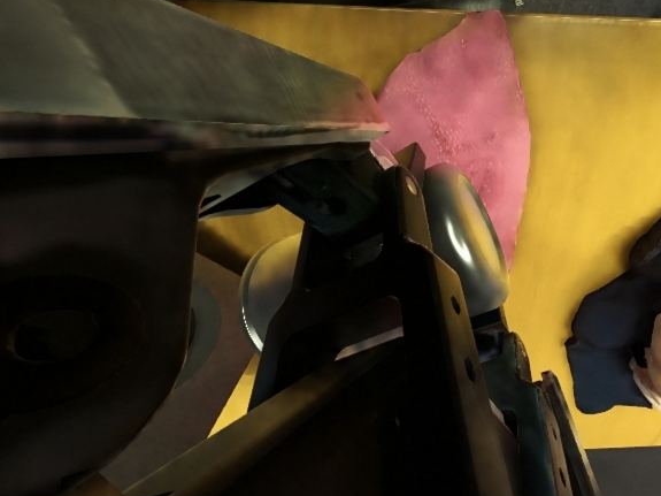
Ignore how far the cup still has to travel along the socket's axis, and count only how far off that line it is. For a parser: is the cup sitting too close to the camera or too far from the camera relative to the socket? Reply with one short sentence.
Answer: It is too far from the camera.

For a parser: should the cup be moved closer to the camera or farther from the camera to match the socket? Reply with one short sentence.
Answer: It should be moved closer to the camera.

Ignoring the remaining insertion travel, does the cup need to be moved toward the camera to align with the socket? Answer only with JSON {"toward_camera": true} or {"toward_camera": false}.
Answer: {"toward_camera": true}

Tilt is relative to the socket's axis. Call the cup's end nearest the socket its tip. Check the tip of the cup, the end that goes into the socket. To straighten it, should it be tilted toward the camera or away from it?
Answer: Away from it

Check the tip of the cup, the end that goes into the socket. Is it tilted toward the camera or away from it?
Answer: Toward the camera

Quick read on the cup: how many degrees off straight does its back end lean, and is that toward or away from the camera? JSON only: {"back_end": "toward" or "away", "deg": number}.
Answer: {"back_end": "away", "deg": 9}

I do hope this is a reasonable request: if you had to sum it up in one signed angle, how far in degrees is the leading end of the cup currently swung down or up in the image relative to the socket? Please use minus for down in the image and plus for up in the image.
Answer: -10°

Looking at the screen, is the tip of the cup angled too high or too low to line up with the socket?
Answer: Too low

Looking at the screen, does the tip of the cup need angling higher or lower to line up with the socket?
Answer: Higher

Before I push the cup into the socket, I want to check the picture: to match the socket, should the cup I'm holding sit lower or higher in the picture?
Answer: lower

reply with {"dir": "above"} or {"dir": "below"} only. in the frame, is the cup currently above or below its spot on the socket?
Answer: {"dir": "above"}
